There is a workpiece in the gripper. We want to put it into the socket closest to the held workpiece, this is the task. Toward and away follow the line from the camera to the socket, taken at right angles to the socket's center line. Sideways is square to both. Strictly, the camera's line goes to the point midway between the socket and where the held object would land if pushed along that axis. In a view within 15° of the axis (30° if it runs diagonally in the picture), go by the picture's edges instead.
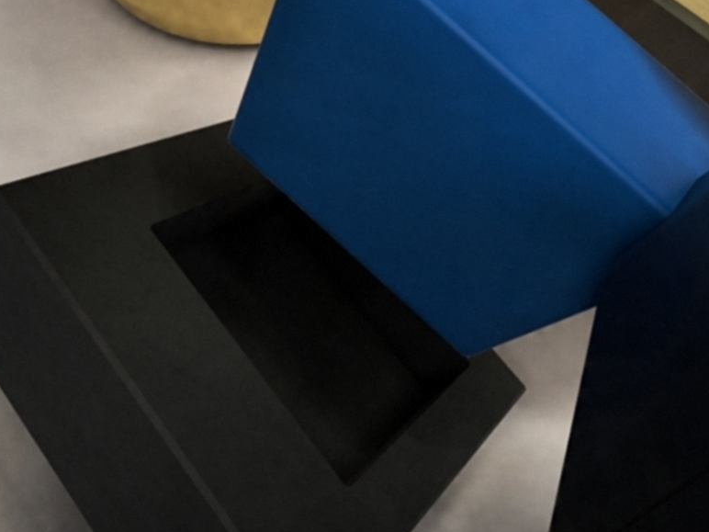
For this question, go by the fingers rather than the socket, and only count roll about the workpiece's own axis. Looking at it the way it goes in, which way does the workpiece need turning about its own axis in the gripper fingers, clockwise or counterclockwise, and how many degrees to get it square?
13° clockwise
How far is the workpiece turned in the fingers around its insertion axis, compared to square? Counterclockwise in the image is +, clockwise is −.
13°
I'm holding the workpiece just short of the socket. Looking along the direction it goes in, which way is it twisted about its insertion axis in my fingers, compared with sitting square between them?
Counterclockwise
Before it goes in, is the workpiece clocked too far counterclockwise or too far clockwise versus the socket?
counterclockwise
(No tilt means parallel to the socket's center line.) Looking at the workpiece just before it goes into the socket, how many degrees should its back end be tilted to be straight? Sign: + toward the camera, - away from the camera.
-2°
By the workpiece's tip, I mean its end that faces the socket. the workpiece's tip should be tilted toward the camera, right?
yes
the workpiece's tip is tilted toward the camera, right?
no
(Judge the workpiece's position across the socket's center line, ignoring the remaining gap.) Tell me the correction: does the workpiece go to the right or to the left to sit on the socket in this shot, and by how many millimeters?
To the right, 3.1 millimeters
